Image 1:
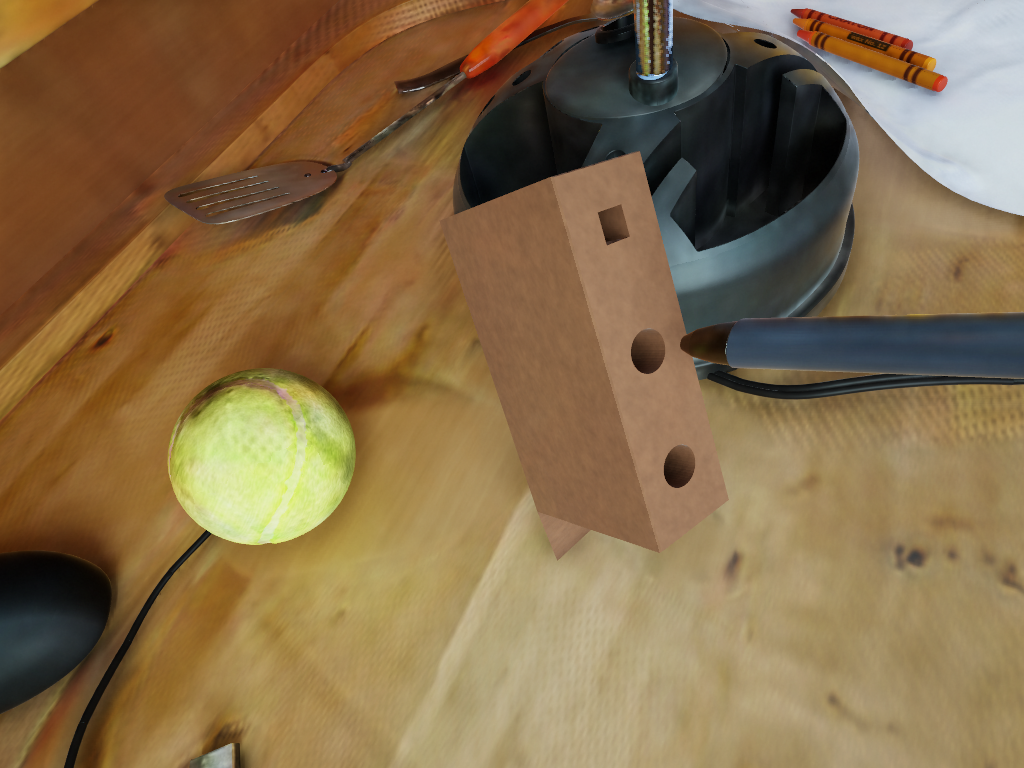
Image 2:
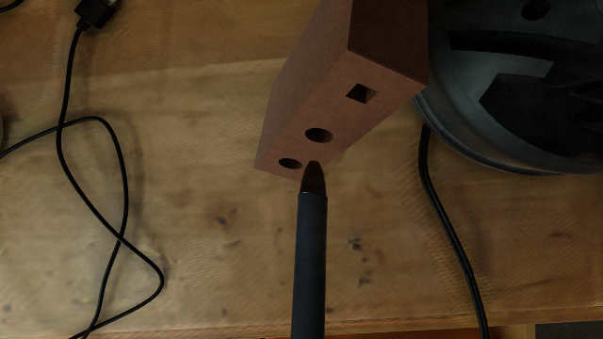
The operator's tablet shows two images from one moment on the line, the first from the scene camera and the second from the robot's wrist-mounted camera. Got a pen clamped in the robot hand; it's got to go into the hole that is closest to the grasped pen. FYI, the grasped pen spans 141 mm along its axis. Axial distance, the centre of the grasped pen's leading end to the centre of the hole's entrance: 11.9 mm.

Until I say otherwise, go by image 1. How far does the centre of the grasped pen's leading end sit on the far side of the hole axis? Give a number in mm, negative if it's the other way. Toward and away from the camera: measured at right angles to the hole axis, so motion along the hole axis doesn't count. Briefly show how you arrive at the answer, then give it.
Image 1: leading end at (683,343), hole at (648,351)
Image 2: leading end at (314,161), hole at (319,135)
Let g be the gap along the axis, d the offset away from image 1's camera, and s the offset downward in image 1
s ≈ -1.5 mm
In image 1 it looks 7.0 mm out along the axis: 0.71 g + 0.7 d = 7.0
In image 2 it looks -0.5 mm across the axis (right is positive): 0.75 d - 0.67 s = -0.5
Solving: g = 11.8 mm, d = -2.0 mm
Answer: -2.0

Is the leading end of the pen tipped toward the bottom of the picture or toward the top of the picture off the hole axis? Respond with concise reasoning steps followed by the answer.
Leading end at (683,343)
50 mm back along its center line: (974,345)
If it were straight, that would be at (955,336)
The difference has a component of 9.8 px toward the bottom of the picture
At about 6.88 px/mm, that's 9.8 / 6.88 = 1.4 mm
Its back end leans asin(1.4 / 50) = 2° that way, so its leading end points toward the top of the picture
Answer: Up

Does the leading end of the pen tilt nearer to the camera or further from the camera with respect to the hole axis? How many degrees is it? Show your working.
If it were straight, the pen would be seen about 48° from end-on
It's seen about 57° from end-on
Its back end leans 57 - 48 = 9° further from the camera, so its leading end points nearer to the camera
Answer: Nearer, 9°

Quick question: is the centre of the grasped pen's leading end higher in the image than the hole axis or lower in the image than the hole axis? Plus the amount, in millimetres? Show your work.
Leading end at (683,343), hole at (648,351)
Gap along the axis ≈ 11.9 mm
Pushed straight in, it lands at (641,344)
Its miss has a component of 6.6 px toward the top of the picture
Scale that way ≈ 4.49 px/mm
Offset = 6.6 / 4.49 = 1.5 mm
Answer: Higher, 1.5 mm
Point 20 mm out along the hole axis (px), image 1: (721,350)
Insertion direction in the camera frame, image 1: [-0.55, -0.03, 0.83]
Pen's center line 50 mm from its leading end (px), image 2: (308,316)
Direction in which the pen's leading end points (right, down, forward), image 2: [0.05, -0.95, 0.31]
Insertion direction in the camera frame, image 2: [0.14, -0.89, 0.43]
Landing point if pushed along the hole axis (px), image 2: (318,131)

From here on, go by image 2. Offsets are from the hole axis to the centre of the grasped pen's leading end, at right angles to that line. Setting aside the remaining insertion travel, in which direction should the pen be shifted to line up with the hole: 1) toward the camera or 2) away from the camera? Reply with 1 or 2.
2

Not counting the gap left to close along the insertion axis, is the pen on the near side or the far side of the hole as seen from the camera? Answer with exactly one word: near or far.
near

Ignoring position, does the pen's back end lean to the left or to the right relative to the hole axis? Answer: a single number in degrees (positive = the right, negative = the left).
6
